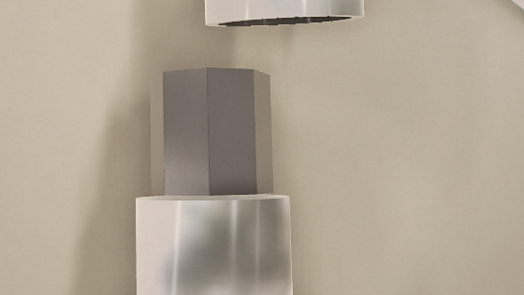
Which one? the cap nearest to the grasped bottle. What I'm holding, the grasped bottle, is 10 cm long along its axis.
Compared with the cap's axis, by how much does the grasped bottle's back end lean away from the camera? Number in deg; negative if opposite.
-10

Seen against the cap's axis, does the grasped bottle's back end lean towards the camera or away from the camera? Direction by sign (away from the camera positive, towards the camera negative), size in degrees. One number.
-10

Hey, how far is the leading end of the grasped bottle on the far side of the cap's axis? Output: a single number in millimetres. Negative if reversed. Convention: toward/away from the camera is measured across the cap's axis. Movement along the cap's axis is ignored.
+2
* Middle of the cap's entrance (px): (283,21)
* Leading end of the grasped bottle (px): (209,76)
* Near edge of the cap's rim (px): (287,17)
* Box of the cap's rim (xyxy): [217, 16, 351, 25]
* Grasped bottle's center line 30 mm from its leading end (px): (213,260)
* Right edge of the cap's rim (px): (351,18)
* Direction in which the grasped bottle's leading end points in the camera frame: [-0.02, -0.99, 0.11]
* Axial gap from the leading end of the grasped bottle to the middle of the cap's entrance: 8 mm
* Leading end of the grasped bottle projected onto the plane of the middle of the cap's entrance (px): (207,25)
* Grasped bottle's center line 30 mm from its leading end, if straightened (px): (216,253)
